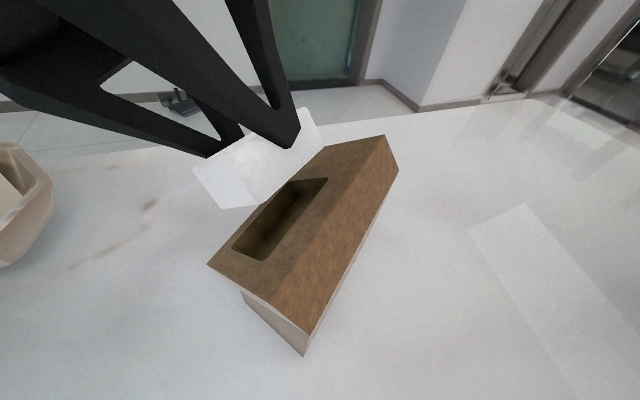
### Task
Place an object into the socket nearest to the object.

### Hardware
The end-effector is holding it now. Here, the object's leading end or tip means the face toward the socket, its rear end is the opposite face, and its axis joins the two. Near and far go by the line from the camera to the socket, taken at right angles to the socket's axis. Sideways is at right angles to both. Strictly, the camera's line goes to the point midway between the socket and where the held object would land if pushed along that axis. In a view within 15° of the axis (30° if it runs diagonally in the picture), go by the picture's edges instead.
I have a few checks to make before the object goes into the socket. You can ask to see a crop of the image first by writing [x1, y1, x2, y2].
[180, 100, 420, 340]
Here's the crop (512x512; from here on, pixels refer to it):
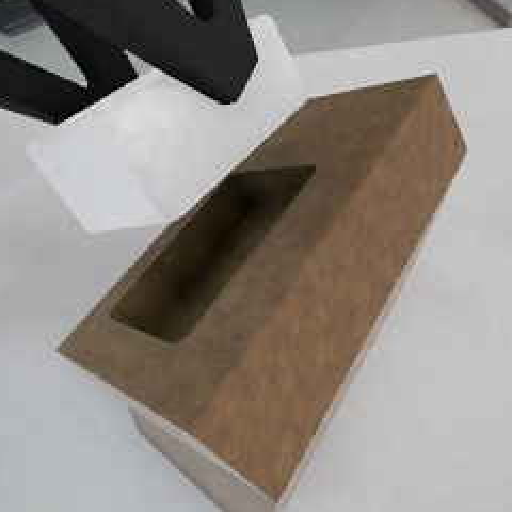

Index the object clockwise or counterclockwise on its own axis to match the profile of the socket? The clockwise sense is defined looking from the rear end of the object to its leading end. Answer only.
clockwise

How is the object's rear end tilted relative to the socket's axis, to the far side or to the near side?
far side

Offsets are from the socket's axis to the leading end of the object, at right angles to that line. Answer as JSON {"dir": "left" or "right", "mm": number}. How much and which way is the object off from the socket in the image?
{"dir": "right", "mm": 10.5}

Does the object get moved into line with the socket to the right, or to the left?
left

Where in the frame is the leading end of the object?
(207, 162)

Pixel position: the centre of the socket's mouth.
(213, 239)

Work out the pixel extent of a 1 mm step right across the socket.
4.0

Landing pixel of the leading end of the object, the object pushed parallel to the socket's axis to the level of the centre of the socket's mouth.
(246, 215)

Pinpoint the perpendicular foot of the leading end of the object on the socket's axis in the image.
(170, 188)
